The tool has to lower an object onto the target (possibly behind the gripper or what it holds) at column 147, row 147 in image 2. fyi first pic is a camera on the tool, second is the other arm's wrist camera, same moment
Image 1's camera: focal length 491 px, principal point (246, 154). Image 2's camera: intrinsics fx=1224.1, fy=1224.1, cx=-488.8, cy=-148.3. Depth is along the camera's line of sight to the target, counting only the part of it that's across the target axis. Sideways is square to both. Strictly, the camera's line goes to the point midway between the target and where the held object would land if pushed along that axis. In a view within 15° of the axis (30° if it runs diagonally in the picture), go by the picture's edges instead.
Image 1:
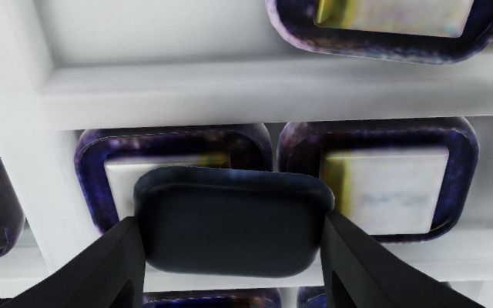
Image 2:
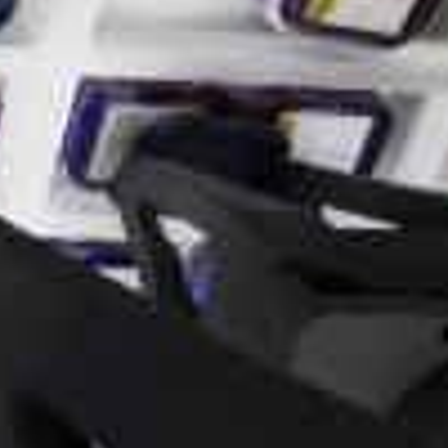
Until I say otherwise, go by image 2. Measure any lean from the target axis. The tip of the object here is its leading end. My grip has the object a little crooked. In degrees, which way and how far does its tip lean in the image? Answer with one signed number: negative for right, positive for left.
-5.4°
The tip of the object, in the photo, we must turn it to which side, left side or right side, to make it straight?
left
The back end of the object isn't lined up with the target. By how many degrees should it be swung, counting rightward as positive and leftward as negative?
+5.4°
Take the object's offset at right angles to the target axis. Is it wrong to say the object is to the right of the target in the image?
No
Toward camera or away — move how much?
13.0 mm toward the camera.
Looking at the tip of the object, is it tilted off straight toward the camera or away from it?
Toward
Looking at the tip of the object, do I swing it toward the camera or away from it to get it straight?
Away
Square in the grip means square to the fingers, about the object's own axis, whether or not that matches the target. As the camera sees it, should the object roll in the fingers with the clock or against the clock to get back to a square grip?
against the clock
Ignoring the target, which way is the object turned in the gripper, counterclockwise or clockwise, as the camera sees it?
It's turned clockwise in the gripper.
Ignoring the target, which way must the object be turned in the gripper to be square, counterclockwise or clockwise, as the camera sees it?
It must be turned counterclockwise in the gripper.
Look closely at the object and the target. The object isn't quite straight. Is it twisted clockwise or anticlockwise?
clockwise
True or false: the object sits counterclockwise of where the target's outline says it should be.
False.
